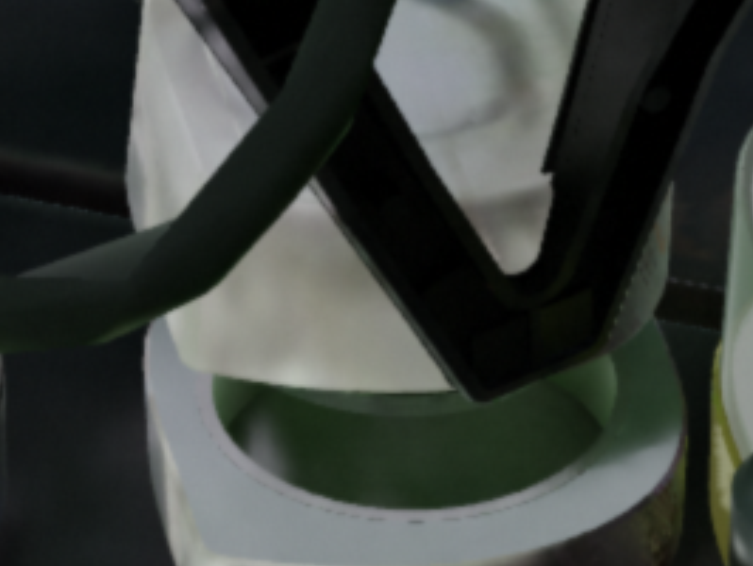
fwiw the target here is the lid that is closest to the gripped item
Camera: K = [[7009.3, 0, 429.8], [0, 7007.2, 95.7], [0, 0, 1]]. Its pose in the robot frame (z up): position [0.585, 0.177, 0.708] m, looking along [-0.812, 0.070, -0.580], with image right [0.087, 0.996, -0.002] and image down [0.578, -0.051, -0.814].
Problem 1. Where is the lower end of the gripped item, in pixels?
[388, 305]

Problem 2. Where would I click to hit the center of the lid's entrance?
[414, 381]

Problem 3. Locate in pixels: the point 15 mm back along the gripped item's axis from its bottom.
[398, 172]

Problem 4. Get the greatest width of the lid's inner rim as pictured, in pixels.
400 px

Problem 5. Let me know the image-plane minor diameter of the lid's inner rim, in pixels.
242 px

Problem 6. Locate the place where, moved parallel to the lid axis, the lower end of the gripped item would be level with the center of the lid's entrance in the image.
[388, 356]

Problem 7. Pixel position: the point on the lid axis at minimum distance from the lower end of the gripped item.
[413, 329]

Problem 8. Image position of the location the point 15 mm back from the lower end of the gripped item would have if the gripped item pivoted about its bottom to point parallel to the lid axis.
[387, 176]

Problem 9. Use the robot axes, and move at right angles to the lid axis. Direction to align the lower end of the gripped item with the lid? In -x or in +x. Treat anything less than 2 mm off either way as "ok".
+x

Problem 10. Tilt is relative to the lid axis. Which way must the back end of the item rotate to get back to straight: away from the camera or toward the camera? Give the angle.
Toward the camera, 2°

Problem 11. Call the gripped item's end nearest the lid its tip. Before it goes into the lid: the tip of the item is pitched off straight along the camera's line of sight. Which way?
Toward the lens

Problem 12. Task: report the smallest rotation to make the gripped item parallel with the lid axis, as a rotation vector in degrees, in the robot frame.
[4, 2, 0]

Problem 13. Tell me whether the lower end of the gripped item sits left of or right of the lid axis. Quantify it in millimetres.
left, 2.4 mm

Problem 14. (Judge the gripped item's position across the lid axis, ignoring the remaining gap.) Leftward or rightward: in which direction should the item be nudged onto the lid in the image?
Rightward

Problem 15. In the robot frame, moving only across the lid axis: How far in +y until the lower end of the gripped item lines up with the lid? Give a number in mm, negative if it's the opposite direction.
2.0

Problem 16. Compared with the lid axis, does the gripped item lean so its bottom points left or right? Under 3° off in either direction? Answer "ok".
left

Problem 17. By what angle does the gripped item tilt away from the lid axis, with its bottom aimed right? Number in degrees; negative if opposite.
-4

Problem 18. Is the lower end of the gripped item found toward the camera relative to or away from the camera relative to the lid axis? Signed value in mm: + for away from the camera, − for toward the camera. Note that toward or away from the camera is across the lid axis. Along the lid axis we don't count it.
3.8

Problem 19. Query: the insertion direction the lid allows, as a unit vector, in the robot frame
[0.00, 0.00, -1.00]
